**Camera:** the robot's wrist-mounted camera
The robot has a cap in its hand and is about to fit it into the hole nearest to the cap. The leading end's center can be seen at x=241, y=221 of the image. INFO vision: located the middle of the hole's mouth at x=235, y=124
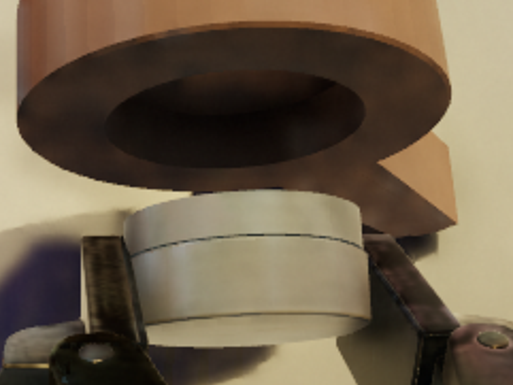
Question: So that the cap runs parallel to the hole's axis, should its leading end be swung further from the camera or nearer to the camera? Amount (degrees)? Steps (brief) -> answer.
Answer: If it were straight, the cap would be seen about 74° from end-on
It's seen about 77° from end-on
Its tail end leans 77 - 74 = 3° further from the camera, so its leading end points nearer to the camera
Answer: further, 3 deg

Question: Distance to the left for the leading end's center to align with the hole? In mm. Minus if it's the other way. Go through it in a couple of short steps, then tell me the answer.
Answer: Leading end at x=241, y=221, hole at x=235, y=124
Gap along the axis ≈ 16.4 mm
Pushed straight in, it lands at x=234, y=125
Its miss has a component of 0.6 px to the left
Scale that way ≈ 6.07 px/mm
Offset = 0.6 / 6.07 = 0.1 mm
Answer: -0.1
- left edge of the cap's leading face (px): x=124, y=227
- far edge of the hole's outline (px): x=238, y=167
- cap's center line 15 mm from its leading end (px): x=246, y=314
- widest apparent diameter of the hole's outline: 261 px
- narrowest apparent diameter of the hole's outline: 97 px
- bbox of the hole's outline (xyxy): [105, 69, 365, 168]
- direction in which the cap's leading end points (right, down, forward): [-0.01, -0.97, 0.24]
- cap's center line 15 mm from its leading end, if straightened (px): x=247, y=313
